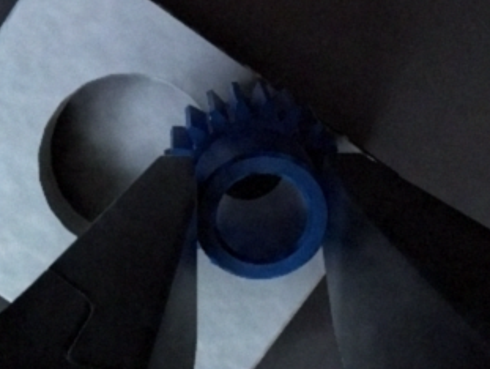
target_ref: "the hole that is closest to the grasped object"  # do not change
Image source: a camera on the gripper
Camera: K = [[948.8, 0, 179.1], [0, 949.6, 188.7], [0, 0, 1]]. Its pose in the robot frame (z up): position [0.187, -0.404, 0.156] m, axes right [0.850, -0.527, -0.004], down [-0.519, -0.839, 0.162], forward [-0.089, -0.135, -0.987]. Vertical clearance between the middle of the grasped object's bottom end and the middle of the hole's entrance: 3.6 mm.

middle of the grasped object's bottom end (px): (247, 163)
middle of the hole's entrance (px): (128, 164)
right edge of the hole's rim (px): (220, 164)
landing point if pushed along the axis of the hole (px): (245, 159)
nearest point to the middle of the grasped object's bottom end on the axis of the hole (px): (127, 168)
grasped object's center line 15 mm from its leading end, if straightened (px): (255, 180)

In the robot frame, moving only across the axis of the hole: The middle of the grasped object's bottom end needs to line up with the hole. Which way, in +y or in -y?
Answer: +y

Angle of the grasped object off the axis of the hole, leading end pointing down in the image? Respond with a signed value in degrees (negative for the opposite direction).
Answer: -10

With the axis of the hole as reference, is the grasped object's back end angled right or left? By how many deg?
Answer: 1° right

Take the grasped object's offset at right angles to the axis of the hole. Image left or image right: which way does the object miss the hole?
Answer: Image right

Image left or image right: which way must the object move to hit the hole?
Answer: Image left

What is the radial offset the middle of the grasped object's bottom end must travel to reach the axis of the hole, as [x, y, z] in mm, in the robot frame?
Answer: [-13.9, 7.8, 0.0]

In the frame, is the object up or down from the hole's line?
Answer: It's up from the line in the frame.

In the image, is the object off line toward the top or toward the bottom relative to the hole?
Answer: Toward the top

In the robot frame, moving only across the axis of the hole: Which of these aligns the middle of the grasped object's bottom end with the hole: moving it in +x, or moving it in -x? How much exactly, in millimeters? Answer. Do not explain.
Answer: 13.9 mm -x

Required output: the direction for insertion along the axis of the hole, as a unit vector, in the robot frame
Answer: [0.00, 0.00, -1.00]
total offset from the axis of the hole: 16.0 mm
